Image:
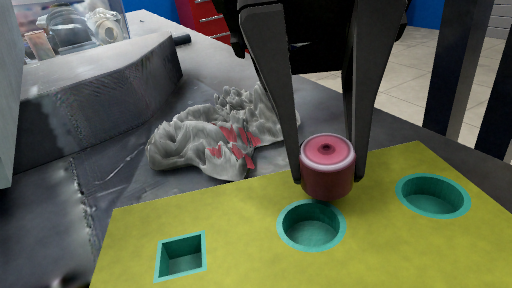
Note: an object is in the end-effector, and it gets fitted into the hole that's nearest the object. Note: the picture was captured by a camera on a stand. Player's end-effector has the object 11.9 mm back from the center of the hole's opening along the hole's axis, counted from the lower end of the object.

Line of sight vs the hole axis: 42.2°
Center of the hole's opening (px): [310, 223]
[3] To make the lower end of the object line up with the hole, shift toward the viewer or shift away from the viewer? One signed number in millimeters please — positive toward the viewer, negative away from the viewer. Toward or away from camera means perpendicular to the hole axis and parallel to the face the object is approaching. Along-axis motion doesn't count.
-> 16.8
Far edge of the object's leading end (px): [325, 161]
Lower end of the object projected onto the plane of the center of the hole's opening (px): [326, 198]
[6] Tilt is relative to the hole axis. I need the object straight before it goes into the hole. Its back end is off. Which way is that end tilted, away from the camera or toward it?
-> Toward the camera.
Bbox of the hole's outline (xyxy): [282, 203, 340, 246]
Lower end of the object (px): [326, 179]
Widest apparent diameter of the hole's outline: 58 px
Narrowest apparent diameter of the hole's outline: 44 px
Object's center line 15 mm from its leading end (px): [326, 157]
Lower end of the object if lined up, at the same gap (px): [309, 204]
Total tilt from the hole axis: 7.6°
